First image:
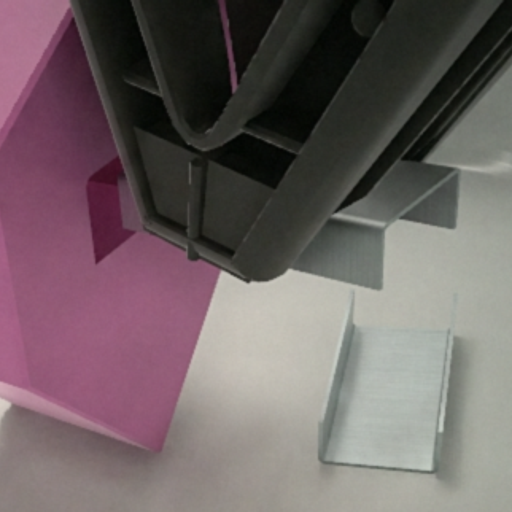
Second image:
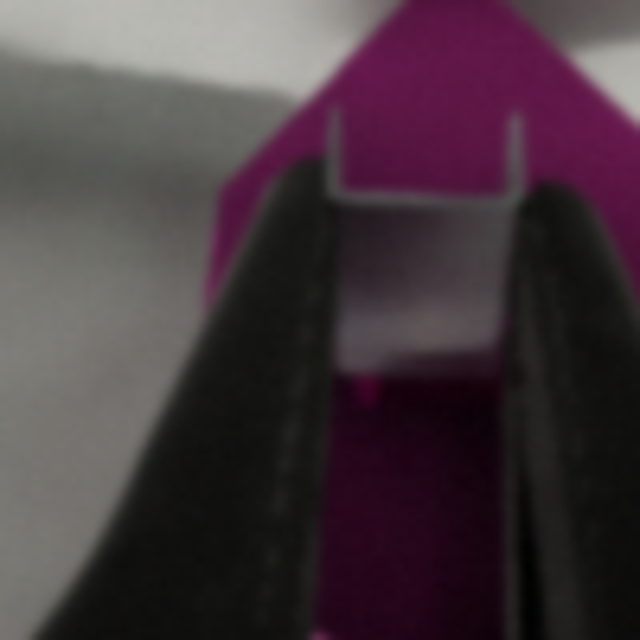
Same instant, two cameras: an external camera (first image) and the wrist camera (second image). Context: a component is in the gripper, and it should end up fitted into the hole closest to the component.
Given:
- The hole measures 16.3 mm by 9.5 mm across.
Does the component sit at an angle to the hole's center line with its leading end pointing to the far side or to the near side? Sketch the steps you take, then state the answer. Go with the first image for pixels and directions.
Leading end at (159, 175)
20 mm back along its center line: (330, 209)
If it were straight, that would be at (340, 204)
The difference has a component of 8.2 px to the near side
At about 4.34 px/mm, that's 8.2 / 4.34 = 1.9 mm
Its rear end leans asin(1.9 / 20) = 5° that way, so its leading end points to the far side
So: far side
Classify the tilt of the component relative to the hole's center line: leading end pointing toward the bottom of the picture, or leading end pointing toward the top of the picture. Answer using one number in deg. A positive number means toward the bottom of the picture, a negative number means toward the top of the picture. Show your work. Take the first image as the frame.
Leading end at (159, 175)
20 mm back along its center line: (330, 209)
If it were straight, that would be at (340, 204)
The difference has a component of 7.0 px toward the bottom of the picture
At about 11.15 px/mm, that's 7.0 / 11.15 = 0.6 mm
Its rear end leans asin(0.6 / 20) = 2° that way, so its leading end points toward the top of the picture
So: -2
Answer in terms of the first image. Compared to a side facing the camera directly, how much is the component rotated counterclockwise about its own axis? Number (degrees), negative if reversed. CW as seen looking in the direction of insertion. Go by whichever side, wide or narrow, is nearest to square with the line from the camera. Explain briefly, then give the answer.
Across its leading end, its midline runs from (157, 148) to (162, 202)
Square to the camera, that would run from (166, 146) to (152, 204)
So it's rolled about 30° counterclockwise
So: 30
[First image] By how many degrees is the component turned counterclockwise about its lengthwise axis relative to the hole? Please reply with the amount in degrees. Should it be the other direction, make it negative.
-1
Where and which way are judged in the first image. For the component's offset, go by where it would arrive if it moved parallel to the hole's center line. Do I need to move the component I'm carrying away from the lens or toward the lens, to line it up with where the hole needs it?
I need to move it toward the lens.
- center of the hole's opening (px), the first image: (136, 188)
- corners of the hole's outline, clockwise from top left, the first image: (84, 180), (175, 114), (181, 196), (95, 264)
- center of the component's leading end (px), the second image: (417, 331)
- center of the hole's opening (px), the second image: (456, 332)
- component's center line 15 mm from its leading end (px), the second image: (421, 247)
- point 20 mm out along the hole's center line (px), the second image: (438, 213)
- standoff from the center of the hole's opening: 0.9 mm
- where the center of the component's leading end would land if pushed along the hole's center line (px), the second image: (418, 336)
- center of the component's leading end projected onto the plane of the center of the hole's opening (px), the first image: (152, 174)
